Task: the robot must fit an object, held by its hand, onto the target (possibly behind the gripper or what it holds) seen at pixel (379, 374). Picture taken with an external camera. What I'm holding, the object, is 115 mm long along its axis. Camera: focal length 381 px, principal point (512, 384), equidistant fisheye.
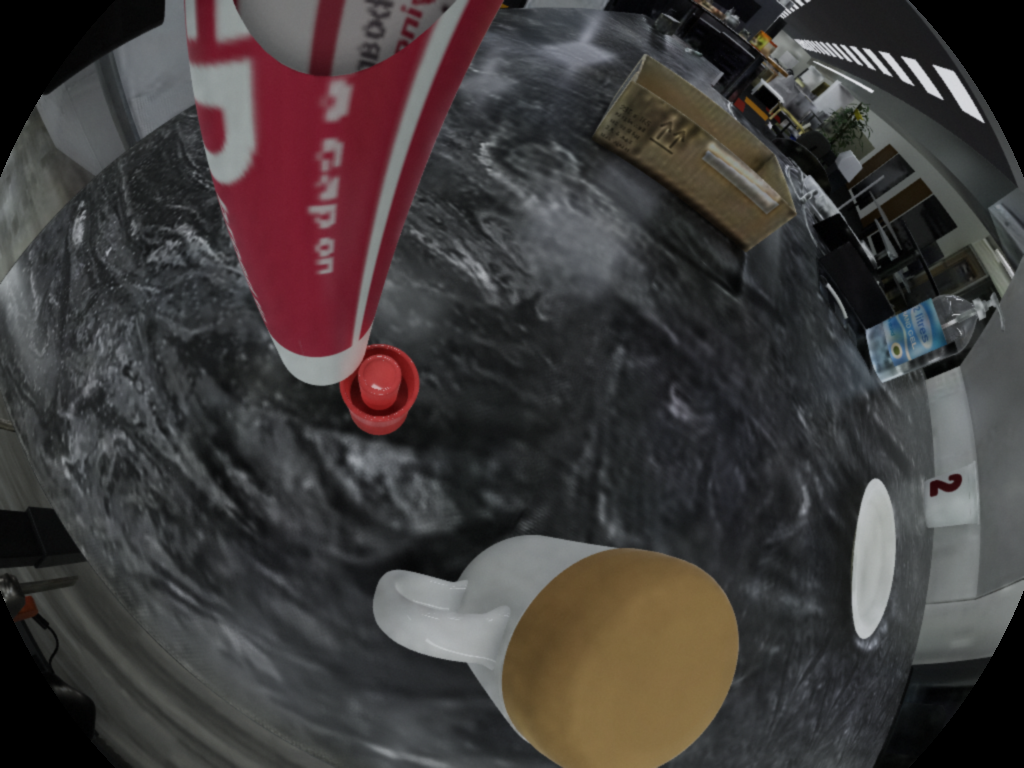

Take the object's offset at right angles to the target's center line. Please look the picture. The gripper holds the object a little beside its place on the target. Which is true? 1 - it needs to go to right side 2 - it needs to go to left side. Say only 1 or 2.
1

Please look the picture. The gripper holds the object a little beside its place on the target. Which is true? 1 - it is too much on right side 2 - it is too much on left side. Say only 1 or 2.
2

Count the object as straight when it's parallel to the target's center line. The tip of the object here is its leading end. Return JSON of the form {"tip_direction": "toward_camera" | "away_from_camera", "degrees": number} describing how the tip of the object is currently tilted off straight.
{"tip_direction": "away_from_camera", "degrees": 6}

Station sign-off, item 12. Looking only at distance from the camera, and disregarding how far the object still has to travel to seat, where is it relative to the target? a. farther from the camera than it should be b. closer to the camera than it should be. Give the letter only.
a

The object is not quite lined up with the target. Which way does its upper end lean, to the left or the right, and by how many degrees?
To the right, 4°

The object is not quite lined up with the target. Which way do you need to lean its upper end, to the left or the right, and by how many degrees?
To the left, 4°
